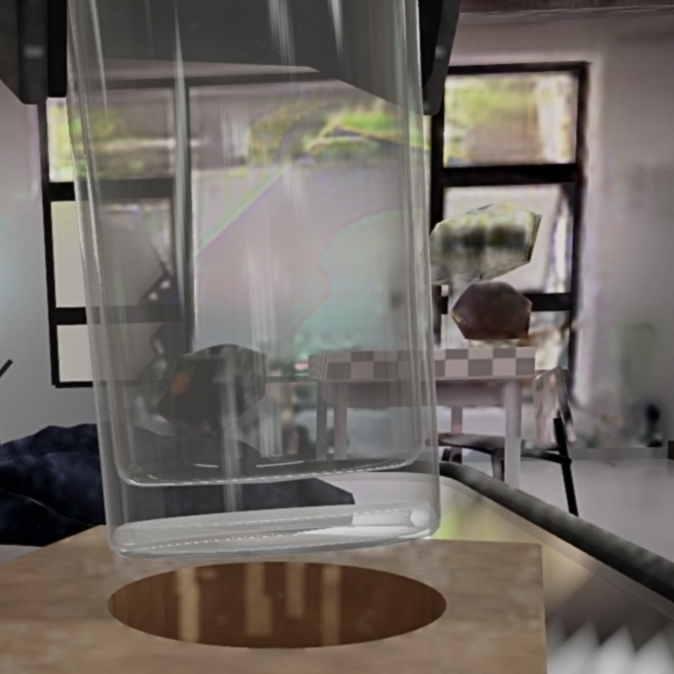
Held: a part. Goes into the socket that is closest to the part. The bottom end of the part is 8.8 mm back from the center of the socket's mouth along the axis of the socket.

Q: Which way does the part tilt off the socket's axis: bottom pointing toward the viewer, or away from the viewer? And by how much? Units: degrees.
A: toward, 7°
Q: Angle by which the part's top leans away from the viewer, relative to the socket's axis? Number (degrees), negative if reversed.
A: +7
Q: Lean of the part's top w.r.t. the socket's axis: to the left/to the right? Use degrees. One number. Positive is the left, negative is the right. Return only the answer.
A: +3
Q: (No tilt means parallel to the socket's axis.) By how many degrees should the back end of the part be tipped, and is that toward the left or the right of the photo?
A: 3°, toward the right.
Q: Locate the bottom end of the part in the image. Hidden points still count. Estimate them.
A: [273, 544]
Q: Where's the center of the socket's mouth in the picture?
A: [273, 597]
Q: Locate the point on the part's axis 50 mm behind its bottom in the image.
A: [251, 233]
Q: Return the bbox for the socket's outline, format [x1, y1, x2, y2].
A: [106, 561, 445, 648]
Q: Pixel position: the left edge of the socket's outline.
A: [109, 597]
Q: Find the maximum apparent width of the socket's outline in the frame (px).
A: 339 px
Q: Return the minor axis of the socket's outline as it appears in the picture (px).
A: 87 px
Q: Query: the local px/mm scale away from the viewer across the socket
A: 1.6
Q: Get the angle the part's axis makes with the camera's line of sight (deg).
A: 86°
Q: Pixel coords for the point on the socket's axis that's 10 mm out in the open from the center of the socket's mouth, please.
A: [273, 536]
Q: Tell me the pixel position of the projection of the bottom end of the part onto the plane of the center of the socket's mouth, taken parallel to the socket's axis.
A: [273, 597]
